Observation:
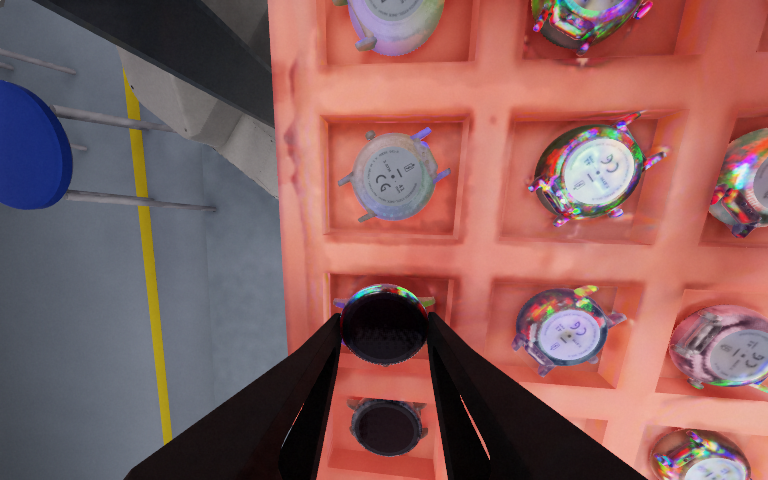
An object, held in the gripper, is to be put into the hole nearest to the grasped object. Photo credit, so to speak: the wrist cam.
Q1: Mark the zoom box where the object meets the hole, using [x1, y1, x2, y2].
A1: [250, 200, 500, 450]
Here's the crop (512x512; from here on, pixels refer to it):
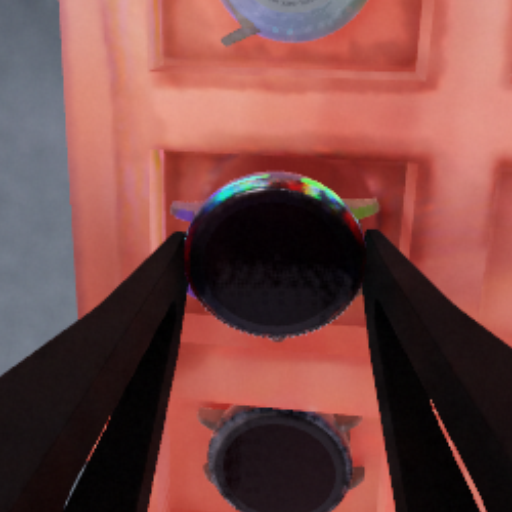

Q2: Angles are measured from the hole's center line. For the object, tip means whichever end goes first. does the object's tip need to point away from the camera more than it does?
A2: yes

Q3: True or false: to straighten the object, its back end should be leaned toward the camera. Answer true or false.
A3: true

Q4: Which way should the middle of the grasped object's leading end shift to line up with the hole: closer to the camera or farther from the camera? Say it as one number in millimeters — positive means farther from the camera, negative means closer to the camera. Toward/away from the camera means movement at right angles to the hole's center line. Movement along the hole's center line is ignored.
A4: 7

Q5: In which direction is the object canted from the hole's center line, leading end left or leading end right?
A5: left

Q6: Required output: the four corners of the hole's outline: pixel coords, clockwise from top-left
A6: (146, 147), (418, 162), (401, 362), (152, 339)

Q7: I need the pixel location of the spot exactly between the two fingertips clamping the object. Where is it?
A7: (274, 250)

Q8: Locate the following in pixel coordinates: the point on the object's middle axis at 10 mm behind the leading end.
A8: (274, 263)

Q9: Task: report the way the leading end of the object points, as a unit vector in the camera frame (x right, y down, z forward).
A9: [0.03, -0.25, 0.97]

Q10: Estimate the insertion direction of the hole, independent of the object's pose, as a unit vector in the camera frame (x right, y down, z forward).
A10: [0.09, -0.18, 0.98]

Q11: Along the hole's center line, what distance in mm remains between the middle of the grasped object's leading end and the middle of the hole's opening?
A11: 3 mm

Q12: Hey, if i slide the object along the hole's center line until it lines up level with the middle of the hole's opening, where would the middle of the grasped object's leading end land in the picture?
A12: (276, 232)

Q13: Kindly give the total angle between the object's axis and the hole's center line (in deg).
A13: 5
